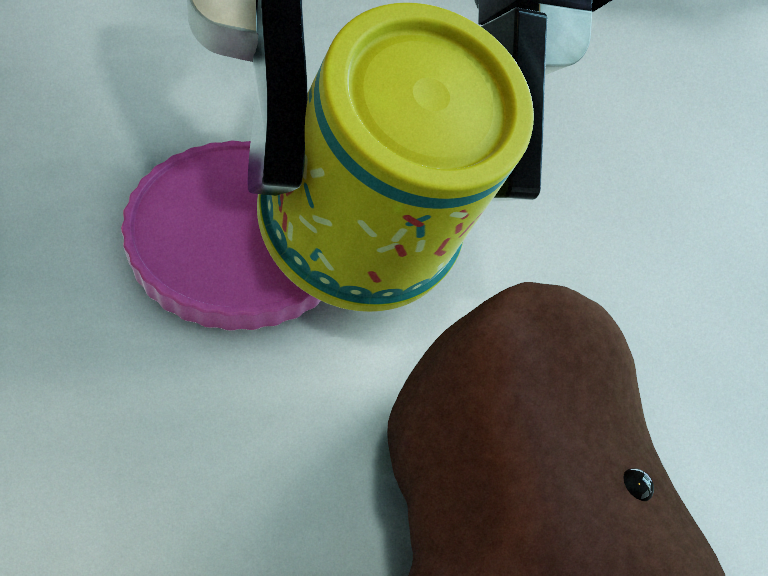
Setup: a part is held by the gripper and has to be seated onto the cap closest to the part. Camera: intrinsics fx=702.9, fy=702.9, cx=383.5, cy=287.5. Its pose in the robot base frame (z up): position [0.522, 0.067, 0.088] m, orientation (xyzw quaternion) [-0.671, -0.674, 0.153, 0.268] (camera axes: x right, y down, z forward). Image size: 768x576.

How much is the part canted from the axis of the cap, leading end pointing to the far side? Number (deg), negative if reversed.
13.4
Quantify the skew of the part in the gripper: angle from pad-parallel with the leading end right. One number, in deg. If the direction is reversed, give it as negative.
-0.1
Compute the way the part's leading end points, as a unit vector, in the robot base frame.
[-0.24, -0.12, -0.96]
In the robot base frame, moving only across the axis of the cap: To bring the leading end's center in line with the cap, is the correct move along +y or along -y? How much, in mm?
-y, 27 mm
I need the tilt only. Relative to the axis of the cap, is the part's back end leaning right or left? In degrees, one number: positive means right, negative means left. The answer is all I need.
7.7
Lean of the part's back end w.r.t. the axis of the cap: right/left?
Right
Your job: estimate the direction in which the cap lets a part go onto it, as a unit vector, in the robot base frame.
[0.00, 0.00, -1.00]
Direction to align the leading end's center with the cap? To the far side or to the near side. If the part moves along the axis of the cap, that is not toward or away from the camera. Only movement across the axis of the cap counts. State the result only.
Far side
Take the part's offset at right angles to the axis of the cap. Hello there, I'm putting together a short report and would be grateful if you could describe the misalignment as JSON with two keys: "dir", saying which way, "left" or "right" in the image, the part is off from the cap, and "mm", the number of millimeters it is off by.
{"dir": "right", "mm": 27}
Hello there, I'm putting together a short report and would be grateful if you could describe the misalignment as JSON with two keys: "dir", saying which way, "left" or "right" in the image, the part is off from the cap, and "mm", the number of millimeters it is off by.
{"dir": "right", "mm": 27}
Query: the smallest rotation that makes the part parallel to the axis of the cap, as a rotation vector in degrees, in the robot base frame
[7, -14, 0]
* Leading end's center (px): (361, 214)
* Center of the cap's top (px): (241, 222)
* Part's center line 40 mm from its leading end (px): (419, 114)
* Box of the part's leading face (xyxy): [256, 126, 457, 312]
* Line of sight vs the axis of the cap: 39.7°
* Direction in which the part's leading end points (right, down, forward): [-0.28, 0.34, 0.90]
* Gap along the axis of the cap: 10 mm
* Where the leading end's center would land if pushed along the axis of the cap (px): (356, 241)
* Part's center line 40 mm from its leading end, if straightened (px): (390, 69)
